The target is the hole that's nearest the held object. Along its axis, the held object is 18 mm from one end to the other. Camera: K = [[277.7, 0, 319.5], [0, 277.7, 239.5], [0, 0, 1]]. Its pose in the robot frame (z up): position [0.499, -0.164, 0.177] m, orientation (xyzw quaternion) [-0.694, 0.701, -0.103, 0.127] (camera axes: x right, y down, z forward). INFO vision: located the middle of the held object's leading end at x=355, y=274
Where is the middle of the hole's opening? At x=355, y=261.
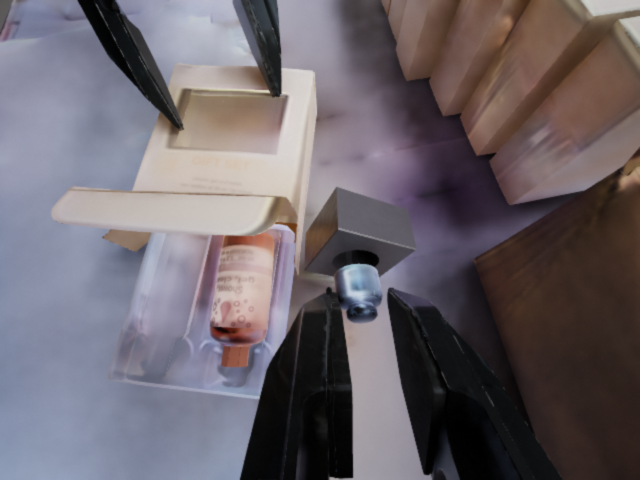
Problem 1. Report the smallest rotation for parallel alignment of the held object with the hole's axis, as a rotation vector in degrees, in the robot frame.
[-1, -3, -4]
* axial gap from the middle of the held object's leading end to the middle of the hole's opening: 6.4 mm
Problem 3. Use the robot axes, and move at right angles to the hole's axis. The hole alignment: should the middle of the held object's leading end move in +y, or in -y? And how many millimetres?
-y, 0.5 mm
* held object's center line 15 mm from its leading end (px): x=361, y=310
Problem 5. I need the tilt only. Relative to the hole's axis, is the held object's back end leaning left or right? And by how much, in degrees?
right, 4°
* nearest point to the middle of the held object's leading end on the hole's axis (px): x=356, y=275
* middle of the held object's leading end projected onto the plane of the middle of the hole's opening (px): x=354, y=260
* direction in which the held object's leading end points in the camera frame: [-0.06, -0.79, 0.61]
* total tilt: 5°
